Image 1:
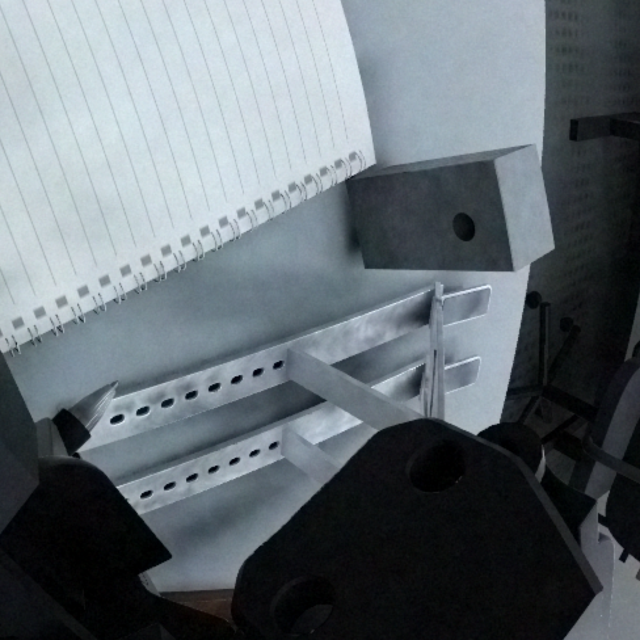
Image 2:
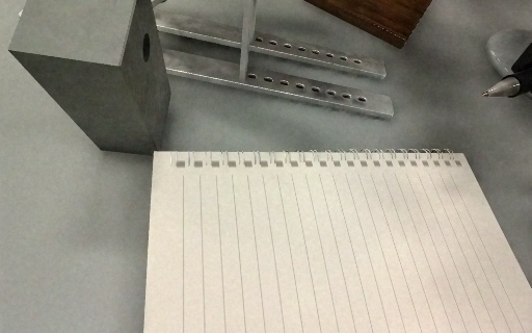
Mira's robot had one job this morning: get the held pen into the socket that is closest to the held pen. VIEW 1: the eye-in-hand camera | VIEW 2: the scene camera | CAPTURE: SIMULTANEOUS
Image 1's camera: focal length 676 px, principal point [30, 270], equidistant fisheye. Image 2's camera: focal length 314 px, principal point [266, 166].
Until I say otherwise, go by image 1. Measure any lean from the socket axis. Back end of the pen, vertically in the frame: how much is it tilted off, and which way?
24°, down

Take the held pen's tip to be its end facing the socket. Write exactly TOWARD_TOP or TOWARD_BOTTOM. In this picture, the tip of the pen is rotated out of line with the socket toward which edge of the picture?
TOWARD_TOP

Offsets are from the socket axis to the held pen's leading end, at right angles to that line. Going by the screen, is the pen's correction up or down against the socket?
The correction is up on the screen.
